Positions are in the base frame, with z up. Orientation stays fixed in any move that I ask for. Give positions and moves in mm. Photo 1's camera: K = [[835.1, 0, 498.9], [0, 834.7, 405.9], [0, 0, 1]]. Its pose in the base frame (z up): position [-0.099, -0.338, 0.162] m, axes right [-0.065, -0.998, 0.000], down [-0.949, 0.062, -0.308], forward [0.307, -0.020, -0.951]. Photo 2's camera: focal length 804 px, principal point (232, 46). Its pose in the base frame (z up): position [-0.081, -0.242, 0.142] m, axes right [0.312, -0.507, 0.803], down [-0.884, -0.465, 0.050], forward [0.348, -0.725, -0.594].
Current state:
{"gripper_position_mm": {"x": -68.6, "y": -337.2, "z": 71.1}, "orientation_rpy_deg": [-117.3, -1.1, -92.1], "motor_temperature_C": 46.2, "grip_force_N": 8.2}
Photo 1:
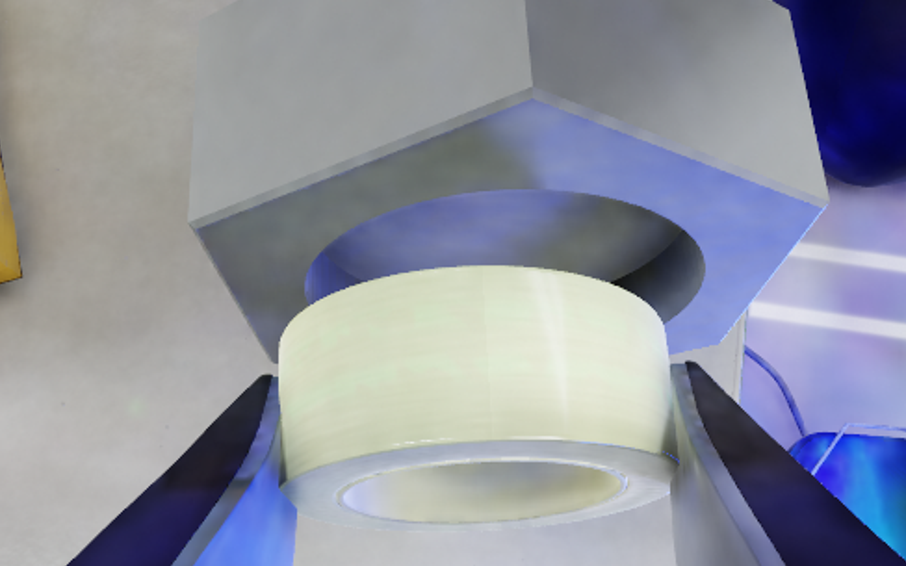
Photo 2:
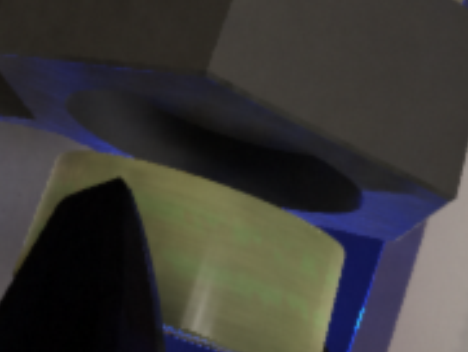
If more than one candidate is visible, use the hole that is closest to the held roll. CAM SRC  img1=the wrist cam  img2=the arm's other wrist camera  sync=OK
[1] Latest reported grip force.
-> 8.2 N

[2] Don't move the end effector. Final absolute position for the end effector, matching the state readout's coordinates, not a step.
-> {"x": -68.6, "y": -337.2, "z": 71.1}
